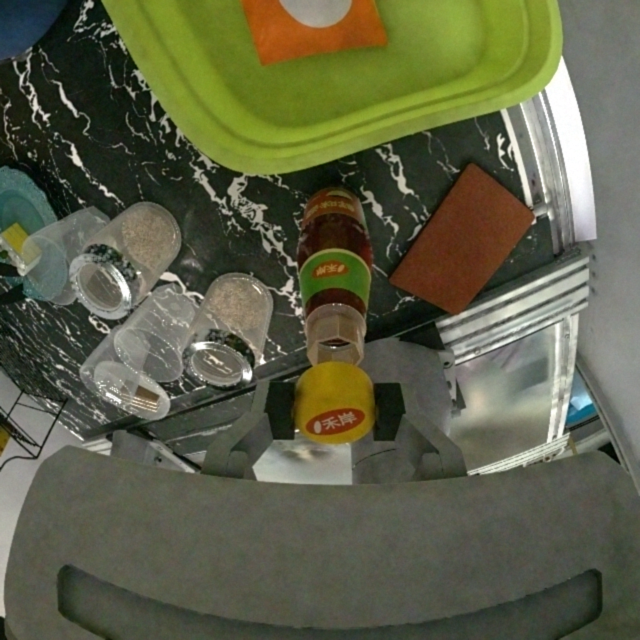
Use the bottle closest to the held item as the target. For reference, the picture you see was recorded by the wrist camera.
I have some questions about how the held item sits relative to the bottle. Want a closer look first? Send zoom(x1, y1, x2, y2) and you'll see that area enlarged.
zoom(270, 280, 430, 440)
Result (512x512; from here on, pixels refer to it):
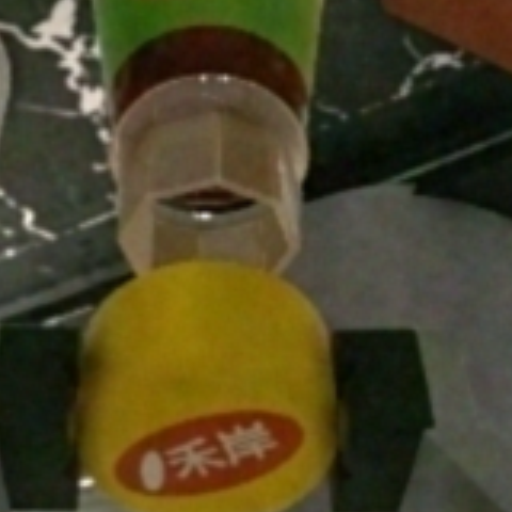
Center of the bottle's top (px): [208, 244]
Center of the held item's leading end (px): [206, 355]
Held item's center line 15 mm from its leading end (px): [206, 443]
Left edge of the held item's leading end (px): [84, 355]
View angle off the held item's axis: 43°
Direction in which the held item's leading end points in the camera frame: [0.03, -0.50, 0.86]

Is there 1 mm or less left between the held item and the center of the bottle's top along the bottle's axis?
No
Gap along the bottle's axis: 19.7 mm
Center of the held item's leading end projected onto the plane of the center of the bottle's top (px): [206, 243]

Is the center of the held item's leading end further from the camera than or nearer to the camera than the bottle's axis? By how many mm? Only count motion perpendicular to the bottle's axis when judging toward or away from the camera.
Nearer, 0.1 mm

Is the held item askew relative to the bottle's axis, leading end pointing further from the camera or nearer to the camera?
Further

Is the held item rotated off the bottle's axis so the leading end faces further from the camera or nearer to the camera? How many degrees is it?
Further, 10°
